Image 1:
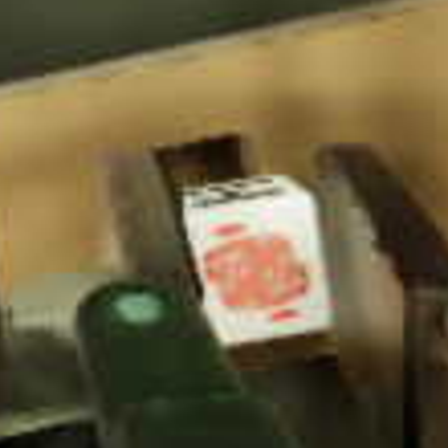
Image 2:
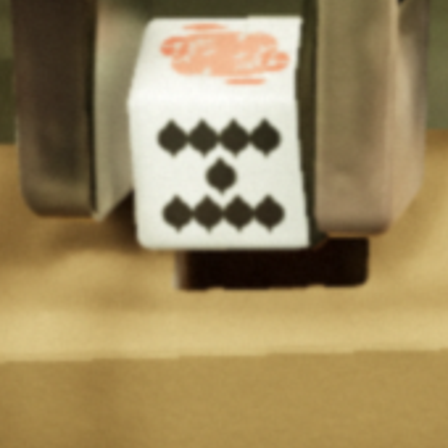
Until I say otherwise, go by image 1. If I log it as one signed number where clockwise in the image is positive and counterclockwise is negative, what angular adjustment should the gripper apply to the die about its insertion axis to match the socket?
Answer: -3°

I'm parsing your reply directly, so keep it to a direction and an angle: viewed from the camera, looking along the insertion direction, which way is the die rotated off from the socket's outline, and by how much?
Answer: clockwise 3°

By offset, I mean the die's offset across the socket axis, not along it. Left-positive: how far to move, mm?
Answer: 5 mm

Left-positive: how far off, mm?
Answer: -5 mm

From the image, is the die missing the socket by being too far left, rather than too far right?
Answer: No

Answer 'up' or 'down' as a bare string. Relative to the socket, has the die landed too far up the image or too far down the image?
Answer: down

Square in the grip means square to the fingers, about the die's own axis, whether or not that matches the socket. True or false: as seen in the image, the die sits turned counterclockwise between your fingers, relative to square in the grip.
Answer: True

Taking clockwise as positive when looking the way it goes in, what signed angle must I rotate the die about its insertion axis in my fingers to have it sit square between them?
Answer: 8°
